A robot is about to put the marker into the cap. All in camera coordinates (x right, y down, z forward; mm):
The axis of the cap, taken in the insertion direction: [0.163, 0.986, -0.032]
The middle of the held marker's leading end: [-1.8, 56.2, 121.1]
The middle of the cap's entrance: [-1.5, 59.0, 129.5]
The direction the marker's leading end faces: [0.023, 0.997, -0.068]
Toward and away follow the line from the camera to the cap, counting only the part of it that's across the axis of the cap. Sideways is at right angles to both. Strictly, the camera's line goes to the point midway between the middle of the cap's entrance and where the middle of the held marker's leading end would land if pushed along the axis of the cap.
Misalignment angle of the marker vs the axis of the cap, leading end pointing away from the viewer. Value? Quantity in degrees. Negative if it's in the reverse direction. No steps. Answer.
-1
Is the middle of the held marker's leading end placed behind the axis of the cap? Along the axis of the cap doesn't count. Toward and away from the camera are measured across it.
No
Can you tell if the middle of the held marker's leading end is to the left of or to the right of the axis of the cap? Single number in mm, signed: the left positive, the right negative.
0.6
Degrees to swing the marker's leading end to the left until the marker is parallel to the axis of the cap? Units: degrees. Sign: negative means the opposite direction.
-8
